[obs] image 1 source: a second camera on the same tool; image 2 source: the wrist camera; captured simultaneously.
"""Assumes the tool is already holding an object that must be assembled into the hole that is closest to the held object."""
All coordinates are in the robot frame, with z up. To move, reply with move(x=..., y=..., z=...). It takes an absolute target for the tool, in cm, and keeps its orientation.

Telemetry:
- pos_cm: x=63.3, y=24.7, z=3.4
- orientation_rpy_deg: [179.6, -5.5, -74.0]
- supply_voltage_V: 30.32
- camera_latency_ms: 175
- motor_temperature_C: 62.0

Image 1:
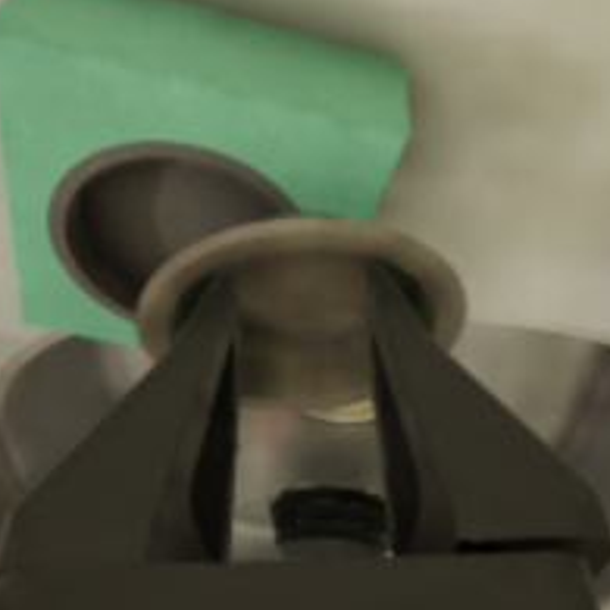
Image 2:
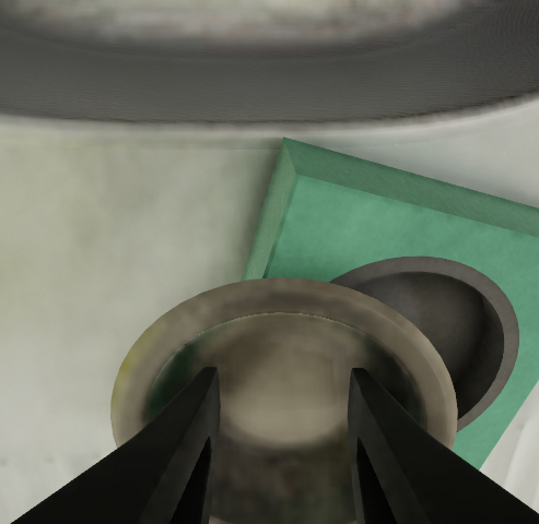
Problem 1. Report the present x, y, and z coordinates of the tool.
x=63.3, y=24.7, z=3.4
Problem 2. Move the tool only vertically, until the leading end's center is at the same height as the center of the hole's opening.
move(x=63.3, y=24.7, z=3.0)
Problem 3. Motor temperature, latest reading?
62.0 C
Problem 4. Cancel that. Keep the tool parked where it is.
move(x=63.3, y=24.7, z=3.4)
